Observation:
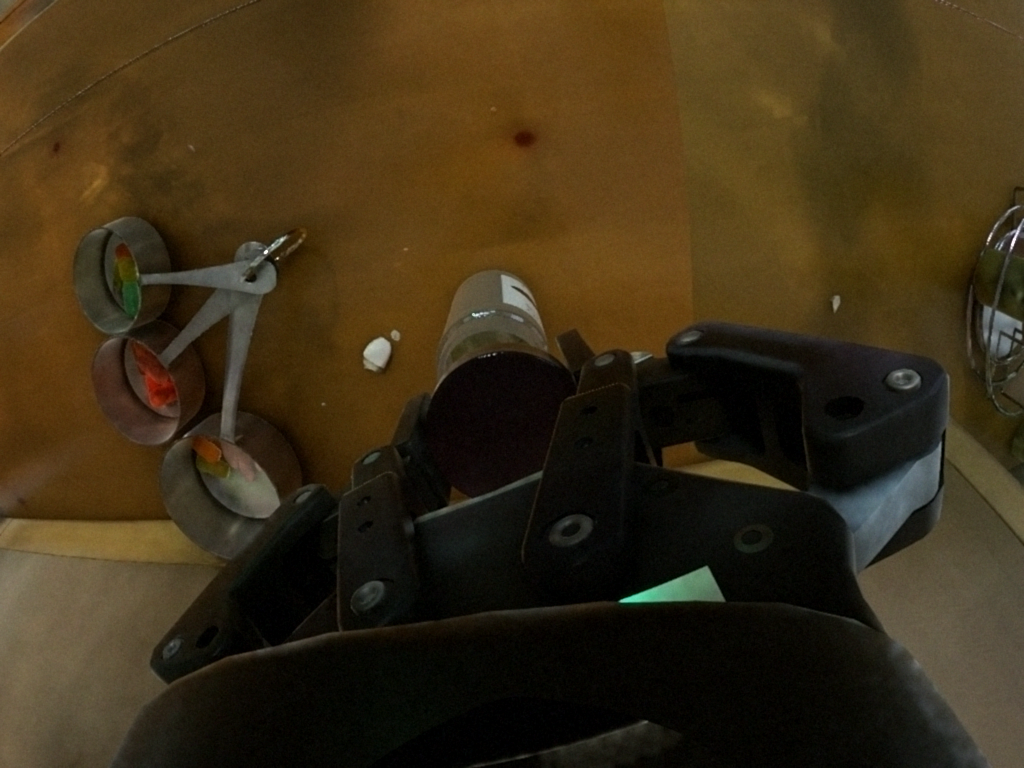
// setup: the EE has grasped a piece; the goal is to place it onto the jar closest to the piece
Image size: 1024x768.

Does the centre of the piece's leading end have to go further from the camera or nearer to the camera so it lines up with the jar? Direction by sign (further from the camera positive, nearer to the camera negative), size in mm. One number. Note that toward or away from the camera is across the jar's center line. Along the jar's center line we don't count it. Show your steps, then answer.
Leading end at (507, 418), jar at (493, 378)
Gap along the axis ≈ 29.9 mm
Pushed straight on, it lands at (505, 376)
Its miss has a component of 1.6 px nearer to the camera
Scale that way ≈ 2.71 px/mm
Offset = 1.6 / 2.71 = 0.6 mm
So: 0.6
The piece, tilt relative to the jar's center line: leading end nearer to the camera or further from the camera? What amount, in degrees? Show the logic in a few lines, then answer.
Leading end at (507, 418)
10 mm back along its center line: (507, 431)
If it were straight, that would be at (509, 436)
The difference has a component of 4.9 px nearer to the camera
At about 3.26 px/mm, that's 4.9 / 3.26 = 1.5 mm
Its tail end leans asin(1.5 / 10) = 9° that way, so its leading end points further from the camera
So: Further, 9°
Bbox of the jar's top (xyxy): [437, 324, 550, 427]
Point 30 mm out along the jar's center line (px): (493, 421)
